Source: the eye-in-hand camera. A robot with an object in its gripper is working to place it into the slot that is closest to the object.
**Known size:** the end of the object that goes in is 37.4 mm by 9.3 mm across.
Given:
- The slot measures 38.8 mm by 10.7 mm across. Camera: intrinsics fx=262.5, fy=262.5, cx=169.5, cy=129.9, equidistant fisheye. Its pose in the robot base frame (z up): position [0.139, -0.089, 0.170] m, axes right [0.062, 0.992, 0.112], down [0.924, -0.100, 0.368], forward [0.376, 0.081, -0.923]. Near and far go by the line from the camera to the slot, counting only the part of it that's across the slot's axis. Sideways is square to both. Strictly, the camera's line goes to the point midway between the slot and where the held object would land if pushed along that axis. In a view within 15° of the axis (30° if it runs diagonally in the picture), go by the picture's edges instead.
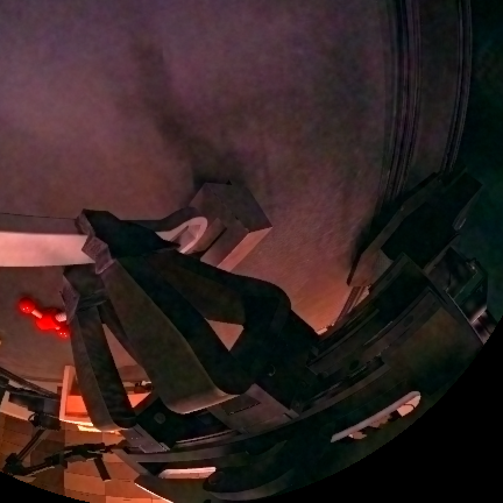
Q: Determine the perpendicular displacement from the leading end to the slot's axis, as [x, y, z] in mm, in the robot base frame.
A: [5.2, 0.1, 5.6]

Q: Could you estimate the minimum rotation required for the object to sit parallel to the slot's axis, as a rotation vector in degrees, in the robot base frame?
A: [3, 0, 2]

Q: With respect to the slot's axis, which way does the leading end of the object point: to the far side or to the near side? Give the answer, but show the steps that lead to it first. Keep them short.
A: If it were straight, the object would be seen about 38° from end-on
It's seen about 35° from end-on
Its rear end leans 38 - 35 = 3° to the near side, so its leading end points to the far side
Answer: Far side

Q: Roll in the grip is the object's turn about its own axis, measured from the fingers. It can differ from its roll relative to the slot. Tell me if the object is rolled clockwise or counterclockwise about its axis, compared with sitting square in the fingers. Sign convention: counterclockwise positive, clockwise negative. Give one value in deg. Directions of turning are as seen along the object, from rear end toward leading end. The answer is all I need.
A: 3

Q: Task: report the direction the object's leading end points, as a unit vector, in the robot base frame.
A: [0.53, 0.68, -0.52]

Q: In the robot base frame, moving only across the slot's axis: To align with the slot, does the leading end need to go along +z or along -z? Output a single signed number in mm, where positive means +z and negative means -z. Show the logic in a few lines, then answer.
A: Move toward the bottom of the picture ≈ 7.6 mm, along [0.69, 0.01, 0.73]
Move to the far side ≈ -0.1 mm, along [0.52, -0.69, -0.49]
z: 7.6 × 0.73 + -0.1 × -0.49 = 5.6 mm
Answer: 5.6

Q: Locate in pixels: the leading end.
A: (196, 232)

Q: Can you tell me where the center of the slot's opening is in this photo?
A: (204, 242)

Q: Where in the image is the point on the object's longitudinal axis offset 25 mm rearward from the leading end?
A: (171, 235)

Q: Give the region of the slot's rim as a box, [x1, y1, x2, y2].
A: [184, 217, 227, 266]

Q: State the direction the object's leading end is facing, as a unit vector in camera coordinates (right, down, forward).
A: [0.64, 0.23, 0.73]

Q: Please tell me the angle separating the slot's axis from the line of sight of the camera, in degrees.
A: 37

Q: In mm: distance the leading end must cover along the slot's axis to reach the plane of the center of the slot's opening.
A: 7.3 mm

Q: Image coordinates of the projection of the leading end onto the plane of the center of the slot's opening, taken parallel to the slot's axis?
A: (203, 231)

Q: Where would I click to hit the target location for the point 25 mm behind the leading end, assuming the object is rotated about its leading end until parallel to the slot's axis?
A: (169, 235)
